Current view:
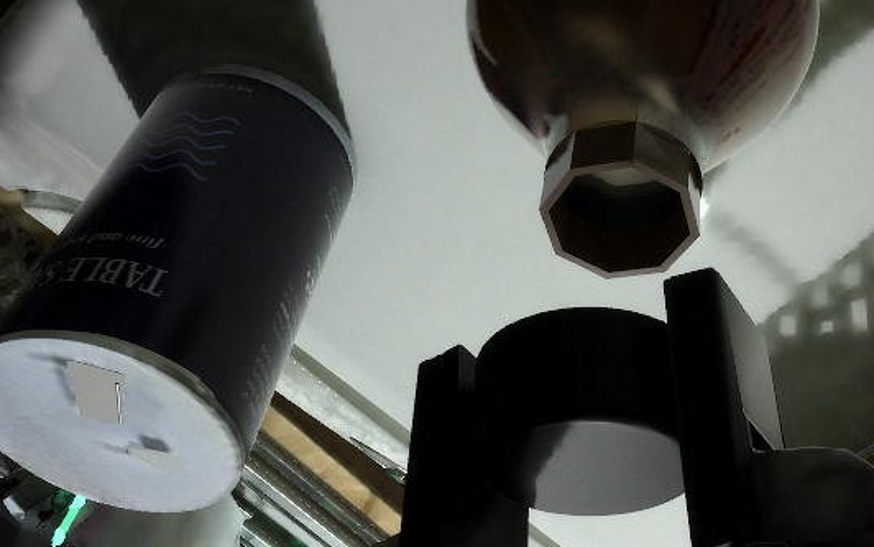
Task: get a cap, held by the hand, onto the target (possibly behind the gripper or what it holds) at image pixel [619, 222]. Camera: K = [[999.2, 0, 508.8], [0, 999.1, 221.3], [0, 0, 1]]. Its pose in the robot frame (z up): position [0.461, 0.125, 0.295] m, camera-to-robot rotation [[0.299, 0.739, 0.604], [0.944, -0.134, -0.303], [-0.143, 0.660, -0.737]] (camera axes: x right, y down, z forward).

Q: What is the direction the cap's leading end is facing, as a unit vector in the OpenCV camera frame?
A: [0.03, -0.77, 0.63]
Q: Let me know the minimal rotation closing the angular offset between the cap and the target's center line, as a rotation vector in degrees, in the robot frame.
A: [4, -10, 0]
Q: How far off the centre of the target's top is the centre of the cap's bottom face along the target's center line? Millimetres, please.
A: 28.2 mm
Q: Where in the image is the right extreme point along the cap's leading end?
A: (700, 370)
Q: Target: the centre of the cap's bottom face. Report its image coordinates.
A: (587, 368)
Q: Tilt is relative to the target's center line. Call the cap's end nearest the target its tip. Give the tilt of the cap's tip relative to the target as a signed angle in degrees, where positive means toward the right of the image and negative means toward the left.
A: -7°
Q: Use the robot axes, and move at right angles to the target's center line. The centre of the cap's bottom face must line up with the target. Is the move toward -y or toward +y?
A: +y
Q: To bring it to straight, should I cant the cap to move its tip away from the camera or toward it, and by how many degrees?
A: Tip away from the camera, 9°
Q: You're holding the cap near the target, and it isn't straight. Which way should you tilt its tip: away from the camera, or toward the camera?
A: away
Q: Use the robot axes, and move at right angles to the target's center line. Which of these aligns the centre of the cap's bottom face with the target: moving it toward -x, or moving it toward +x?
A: -x
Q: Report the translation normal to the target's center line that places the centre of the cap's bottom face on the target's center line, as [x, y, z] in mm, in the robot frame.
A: [-1.5, 3.1, 0.0]
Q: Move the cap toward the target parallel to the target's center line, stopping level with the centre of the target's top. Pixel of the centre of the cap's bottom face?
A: (602, 232)
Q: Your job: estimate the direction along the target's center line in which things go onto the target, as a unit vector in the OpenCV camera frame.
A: [0.14, -0.66, 0.74]
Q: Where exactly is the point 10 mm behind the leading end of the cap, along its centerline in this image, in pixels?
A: (588, 434)
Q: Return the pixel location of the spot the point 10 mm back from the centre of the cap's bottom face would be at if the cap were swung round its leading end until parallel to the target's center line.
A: (580, 427)
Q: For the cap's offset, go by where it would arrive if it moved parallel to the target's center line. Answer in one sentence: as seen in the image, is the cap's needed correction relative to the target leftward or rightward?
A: Its needed correction is rightward.
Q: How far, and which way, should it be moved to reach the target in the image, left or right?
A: 2.4 mm right
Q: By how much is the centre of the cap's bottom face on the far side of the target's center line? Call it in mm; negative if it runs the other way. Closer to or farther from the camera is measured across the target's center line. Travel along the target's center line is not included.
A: 2.4
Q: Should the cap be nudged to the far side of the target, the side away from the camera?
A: No
